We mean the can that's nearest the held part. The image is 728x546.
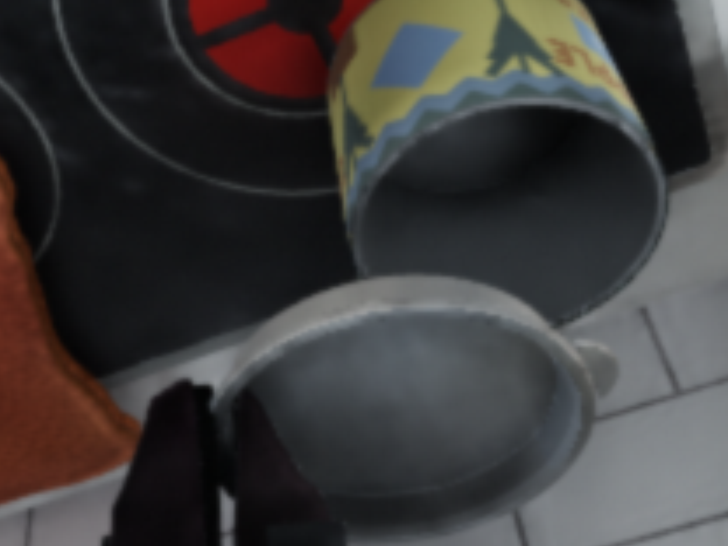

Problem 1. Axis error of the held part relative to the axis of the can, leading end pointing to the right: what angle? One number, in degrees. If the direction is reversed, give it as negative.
0.6
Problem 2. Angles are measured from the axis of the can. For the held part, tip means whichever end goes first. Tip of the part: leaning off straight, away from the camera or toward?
Toward
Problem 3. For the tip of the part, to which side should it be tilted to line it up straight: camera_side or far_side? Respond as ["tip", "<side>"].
["tip", "far_side"]
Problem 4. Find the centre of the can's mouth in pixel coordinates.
(508, 229)
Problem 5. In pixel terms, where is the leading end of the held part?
(393, 392)
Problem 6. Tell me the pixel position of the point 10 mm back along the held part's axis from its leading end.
(400, 440)
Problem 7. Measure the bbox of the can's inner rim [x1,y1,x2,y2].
[360, 105, 657, 334]
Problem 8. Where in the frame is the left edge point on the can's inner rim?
(362, 262)
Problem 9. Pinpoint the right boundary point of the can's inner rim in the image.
(659, 194)
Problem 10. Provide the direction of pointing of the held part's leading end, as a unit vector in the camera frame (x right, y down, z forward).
[-0.07, -0.69, 0.72]
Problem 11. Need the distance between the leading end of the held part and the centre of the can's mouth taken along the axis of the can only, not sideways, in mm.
39.8
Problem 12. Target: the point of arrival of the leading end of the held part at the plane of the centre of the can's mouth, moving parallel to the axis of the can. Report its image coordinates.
(368, 239)
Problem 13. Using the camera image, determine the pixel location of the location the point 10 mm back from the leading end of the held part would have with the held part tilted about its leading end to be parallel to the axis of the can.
(400, 438)
